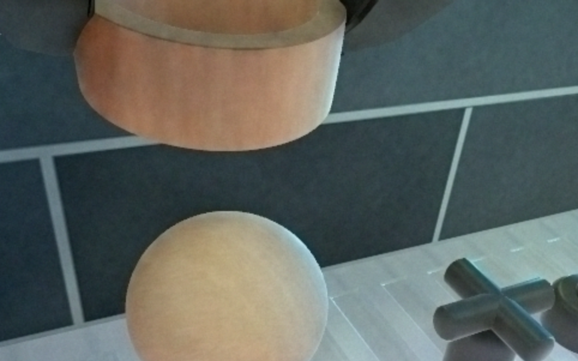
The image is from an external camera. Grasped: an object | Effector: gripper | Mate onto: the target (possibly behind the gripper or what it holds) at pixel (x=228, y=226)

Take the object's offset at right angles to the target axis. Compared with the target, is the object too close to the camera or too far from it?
Too far

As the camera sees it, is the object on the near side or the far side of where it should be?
the far side

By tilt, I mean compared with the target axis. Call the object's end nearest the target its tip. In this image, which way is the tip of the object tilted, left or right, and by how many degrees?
Left, 2 degrees

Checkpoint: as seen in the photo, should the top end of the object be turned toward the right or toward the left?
left

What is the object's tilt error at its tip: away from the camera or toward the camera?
The tip is off by 7° away from the camera.

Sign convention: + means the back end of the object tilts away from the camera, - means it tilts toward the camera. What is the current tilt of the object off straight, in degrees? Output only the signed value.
-7

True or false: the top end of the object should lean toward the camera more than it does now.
False

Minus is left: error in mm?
-2.9 mm

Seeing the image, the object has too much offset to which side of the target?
The left

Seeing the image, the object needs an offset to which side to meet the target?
The right
